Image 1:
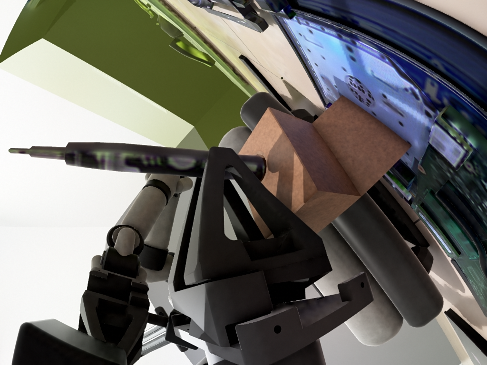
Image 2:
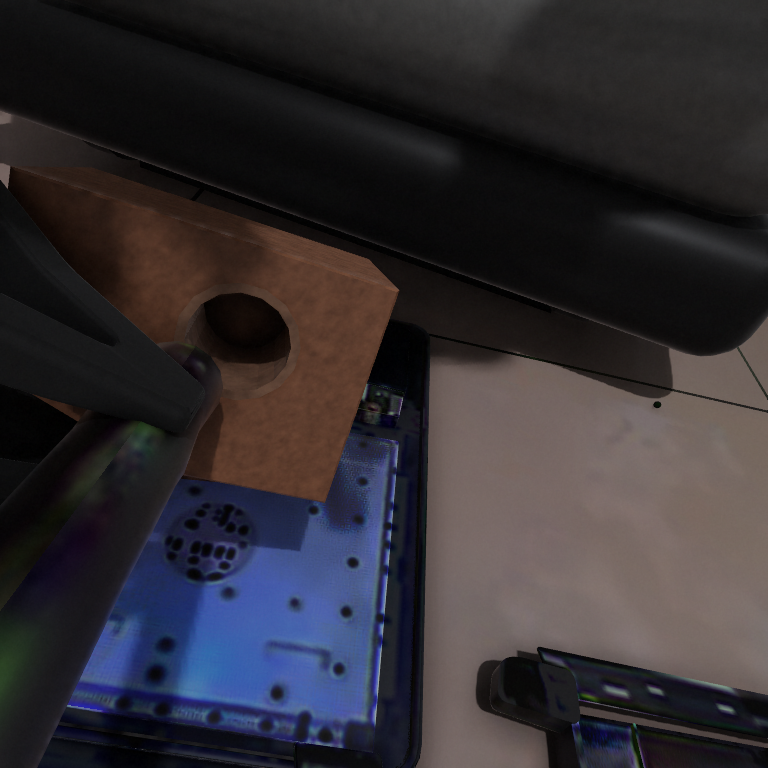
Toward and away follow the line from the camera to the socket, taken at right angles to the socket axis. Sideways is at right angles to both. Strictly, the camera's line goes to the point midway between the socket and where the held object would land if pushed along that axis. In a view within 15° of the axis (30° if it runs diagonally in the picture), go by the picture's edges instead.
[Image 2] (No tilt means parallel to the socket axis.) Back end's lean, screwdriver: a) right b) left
b

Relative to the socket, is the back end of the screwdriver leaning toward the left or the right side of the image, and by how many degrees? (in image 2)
Toward the left side, 3 degrees

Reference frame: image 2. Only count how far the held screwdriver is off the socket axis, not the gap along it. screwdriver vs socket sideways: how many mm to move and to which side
8.9 mm, right

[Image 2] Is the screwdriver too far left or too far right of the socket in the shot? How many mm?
Left, 8.9 mm

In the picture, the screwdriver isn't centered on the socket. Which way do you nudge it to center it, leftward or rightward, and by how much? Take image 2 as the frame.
Rightward, 8.9 mm

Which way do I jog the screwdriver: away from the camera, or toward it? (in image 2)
toward

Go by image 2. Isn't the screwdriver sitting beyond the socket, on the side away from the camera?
Yes

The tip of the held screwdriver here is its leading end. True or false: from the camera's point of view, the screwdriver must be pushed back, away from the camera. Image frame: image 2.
False

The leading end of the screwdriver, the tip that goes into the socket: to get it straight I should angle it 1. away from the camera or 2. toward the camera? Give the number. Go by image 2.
2
